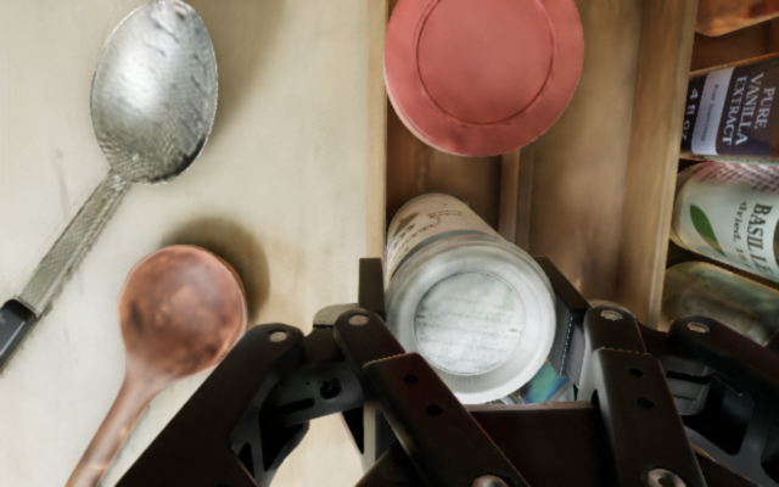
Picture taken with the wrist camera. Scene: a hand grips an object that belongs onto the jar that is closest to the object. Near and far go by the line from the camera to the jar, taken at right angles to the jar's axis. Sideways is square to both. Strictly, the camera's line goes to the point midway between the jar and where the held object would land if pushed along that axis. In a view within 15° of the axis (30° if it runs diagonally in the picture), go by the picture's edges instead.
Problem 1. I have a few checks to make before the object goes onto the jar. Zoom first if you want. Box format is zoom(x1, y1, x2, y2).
zoom(310, 170, 590, 450)
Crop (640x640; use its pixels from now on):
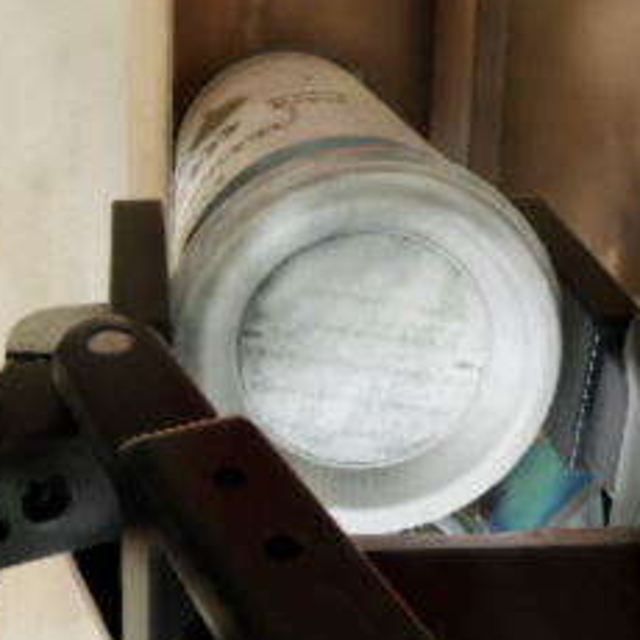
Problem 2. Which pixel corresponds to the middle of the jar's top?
(346, 308)
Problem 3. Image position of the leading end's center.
(359, 341)
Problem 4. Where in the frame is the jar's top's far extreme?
(409, 459)
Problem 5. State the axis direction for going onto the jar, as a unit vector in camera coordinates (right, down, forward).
[0.01, -0.20, 0.98]
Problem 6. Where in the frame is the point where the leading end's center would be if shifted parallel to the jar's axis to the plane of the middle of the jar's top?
(340, 295)
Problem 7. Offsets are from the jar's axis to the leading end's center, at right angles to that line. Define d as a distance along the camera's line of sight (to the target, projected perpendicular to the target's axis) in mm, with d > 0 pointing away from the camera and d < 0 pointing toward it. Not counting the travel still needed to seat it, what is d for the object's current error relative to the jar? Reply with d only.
-2.1
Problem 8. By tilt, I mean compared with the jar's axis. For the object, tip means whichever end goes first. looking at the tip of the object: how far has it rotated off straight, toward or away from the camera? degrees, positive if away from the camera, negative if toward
-4°
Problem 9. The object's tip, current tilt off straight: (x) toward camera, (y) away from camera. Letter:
x
